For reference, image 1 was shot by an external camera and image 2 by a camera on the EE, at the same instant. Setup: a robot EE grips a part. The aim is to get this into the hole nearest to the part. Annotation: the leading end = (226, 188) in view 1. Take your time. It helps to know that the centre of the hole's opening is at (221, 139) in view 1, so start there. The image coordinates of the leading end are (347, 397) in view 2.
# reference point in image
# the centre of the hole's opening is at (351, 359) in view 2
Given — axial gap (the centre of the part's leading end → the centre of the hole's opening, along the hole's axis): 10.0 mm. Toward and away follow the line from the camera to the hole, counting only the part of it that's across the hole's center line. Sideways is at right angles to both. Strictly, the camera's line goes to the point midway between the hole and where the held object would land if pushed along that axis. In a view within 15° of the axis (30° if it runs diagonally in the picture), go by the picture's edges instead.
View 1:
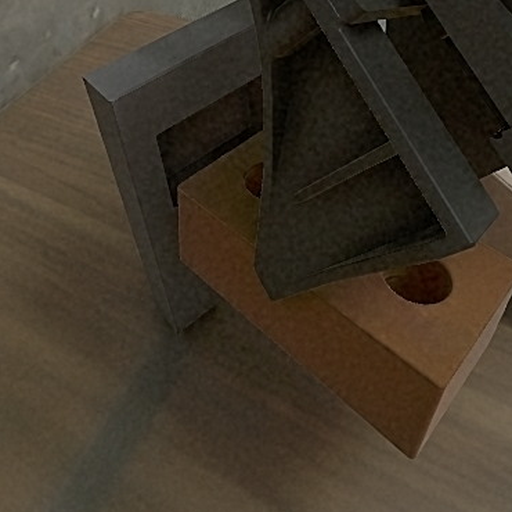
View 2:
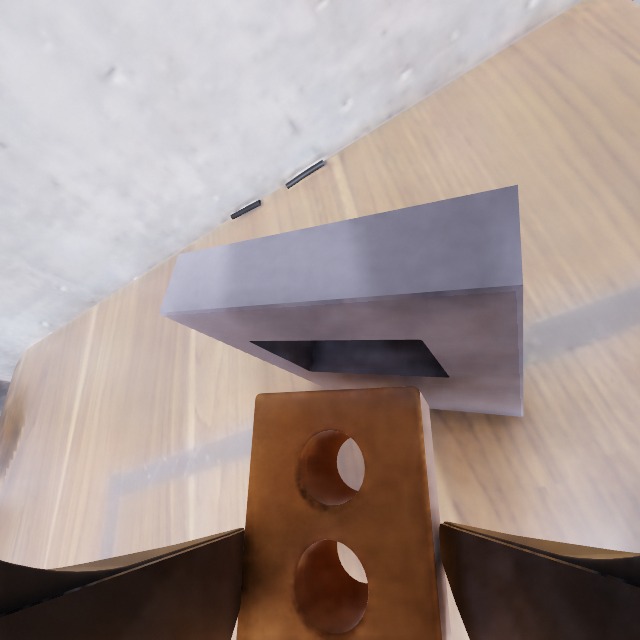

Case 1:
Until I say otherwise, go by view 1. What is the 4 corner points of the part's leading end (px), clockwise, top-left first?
(175, 185), (273, 121), (267, 191), (177, 258)

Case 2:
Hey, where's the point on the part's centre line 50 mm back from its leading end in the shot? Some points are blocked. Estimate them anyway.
(329, 261)

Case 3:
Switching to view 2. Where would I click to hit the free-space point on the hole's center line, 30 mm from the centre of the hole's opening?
(338, 458)

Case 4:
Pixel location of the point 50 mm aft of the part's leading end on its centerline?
(349, 561)

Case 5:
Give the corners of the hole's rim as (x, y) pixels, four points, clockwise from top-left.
(248, 341), (421, 339), (450, 377), (310, 371)

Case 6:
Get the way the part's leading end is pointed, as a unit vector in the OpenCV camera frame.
[0.01, -0.94, 0.35]

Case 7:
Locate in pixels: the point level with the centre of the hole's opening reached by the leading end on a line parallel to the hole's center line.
(350, 370)

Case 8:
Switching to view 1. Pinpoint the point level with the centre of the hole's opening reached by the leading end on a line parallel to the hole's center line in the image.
(212, 175)

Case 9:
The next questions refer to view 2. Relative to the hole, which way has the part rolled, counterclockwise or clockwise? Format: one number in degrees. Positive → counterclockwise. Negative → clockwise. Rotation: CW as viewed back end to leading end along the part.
-8.3

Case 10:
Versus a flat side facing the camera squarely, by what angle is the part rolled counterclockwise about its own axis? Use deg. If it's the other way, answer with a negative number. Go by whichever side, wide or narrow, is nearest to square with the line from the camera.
16.1

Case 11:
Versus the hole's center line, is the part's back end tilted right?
yes

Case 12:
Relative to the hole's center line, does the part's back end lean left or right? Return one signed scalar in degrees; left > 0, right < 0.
-8.1

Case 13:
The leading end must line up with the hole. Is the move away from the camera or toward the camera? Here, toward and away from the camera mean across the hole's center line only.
toward

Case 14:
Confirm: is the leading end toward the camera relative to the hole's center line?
no

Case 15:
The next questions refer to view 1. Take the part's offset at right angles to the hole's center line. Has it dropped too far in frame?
Yes
